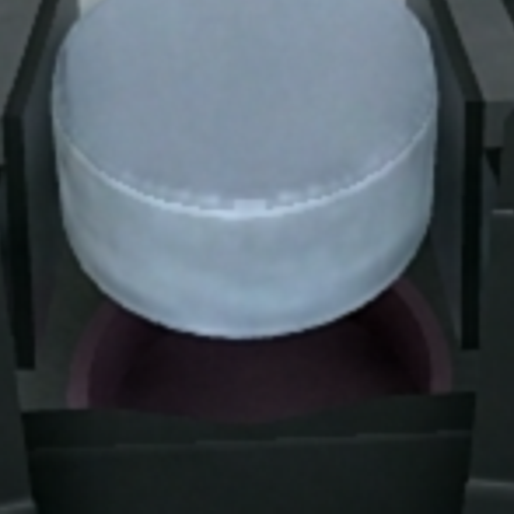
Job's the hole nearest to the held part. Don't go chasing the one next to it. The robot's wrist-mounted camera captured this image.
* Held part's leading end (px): (248, 195)
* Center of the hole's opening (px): (260, 371)
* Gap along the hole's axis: 27.3 mm
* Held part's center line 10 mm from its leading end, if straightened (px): (243, 114)
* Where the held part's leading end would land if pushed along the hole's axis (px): (260, 392)
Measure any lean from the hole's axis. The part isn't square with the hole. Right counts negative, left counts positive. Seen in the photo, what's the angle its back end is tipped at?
-1.6°
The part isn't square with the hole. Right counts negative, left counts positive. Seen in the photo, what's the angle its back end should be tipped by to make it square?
1.6°
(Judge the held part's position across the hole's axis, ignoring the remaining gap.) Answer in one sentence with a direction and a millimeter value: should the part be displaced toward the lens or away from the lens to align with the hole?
It should be displaced 2.6 mm away from the lens.
